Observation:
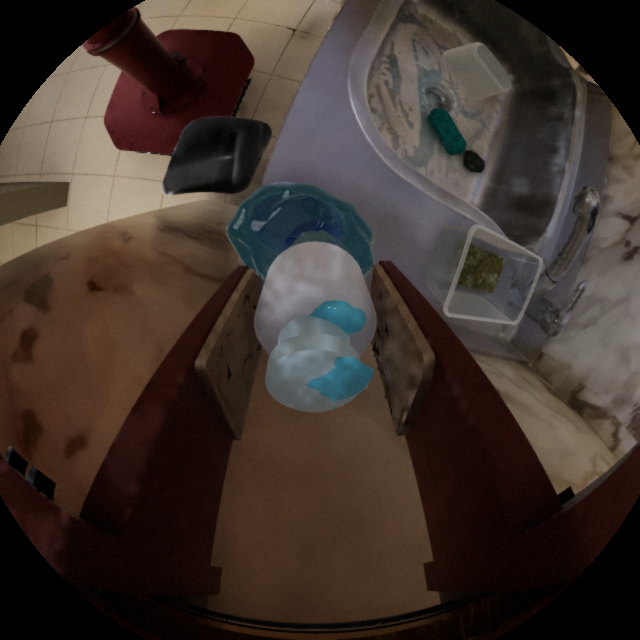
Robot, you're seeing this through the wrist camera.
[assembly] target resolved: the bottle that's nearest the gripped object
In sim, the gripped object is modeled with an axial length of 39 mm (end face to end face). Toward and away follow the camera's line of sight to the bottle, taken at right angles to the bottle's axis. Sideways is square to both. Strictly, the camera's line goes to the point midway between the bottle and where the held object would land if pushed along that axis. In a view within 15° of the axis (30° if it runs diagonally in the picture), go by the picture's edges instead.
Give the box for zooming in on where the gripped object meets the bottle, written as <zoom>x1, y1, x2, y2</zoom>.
<zoom>230, 190, 470, 430</zoom>
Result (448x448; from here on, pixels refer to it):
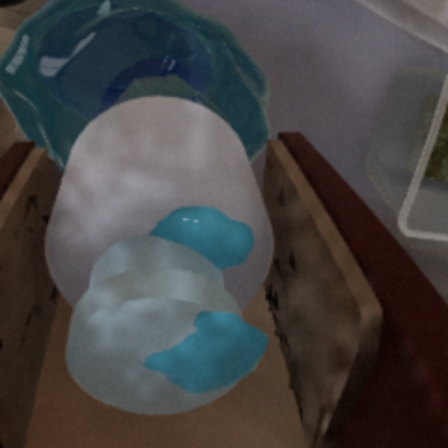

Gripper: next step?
Tilt the gripped object's rear end 12° to the right, pivoting on its leading end. Move the gripped object 6 mm to the right and 3 mm further from the camera. Then guide it straight on.

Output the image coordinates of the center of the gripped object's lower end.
(158, 184)

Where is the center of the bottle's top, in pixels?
(176, 149)

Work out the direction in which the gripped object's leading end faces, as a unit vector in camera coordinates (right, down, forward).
[-0.03, -0.60, 0.80]

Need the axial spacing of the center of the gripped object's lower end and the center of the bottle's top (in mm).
18 mm

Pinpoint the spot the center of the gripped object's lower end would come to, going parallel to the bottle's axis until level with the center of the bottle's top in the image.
(143, 151)

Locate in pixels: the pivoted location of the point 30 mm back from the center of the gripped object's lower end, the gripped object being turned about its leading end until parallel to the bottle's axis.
(205, 285)
